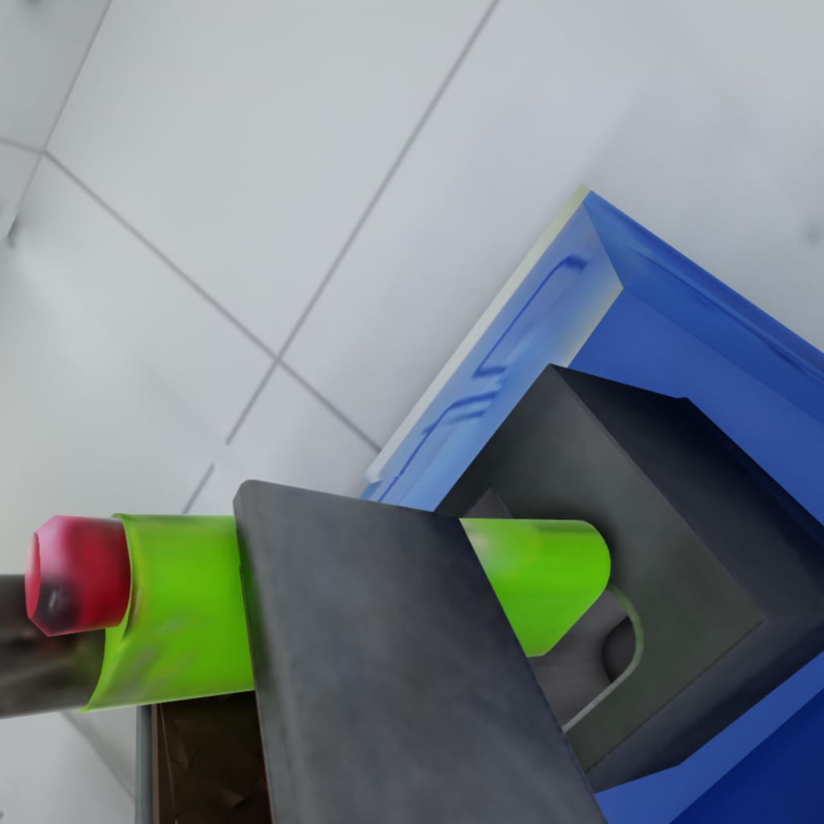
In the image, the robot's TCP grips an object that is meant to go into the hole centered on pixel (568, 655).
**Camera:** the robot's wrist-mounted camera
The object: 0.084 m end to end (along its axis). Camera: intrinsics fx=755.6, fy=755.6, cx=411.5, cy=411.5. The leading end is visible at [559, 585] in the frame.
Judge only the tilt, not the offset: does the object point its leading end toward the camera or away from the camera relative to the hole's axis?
Toward

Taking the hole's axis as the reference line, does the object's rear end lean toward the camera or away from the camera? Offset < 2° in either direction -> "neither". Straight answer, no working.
Away

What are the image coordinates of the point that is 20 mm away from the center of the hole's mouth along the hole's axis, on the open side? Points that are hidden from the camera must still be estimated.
[481, 667]

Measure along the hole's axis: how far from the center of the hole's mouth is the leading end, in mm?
1.7 mm

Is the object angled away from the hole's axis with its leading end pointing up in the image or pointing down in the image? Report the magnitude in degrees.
Up, 0.5°

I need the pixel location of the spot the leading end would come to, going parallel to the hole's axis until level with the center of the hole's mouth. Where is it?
[565, 585]

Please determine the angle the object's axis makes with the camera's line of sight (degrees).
41.2°
